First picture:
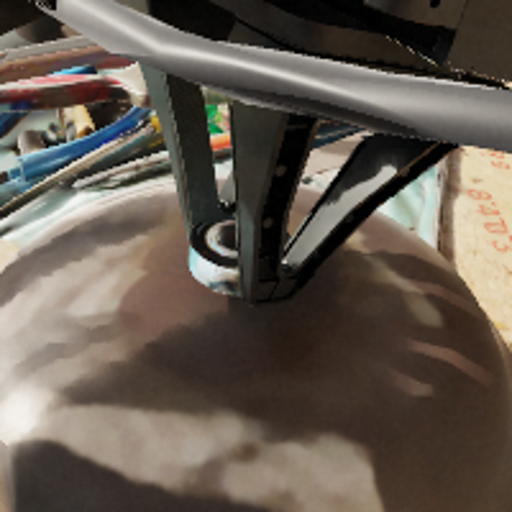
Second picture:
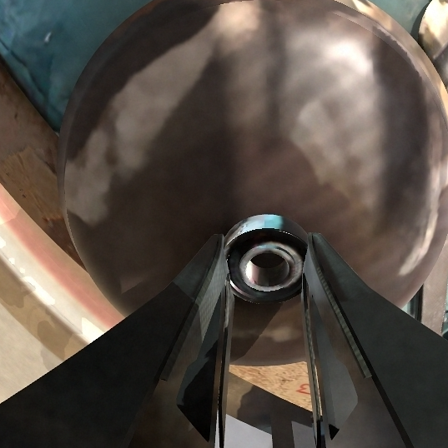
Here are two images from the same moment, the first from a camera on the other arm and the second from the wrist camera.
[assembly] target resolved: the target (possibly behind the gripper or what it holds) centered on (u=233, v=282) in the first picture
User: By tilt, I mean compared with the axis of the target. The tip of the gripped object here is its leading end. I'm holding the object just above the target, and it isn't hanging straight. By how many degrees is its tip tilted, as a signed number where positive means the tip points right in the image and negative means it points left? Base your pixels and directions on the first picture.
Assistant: -4°

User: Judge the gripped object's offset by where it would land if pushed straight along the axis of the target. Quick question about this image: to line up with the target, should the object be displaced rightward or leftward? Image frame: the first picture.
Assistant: It should be displaced leftward.

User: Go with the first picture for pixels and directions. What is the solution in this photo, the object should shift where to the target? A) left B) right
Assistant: A

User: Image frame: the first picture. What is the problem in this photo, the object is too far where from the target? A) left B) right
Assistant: B
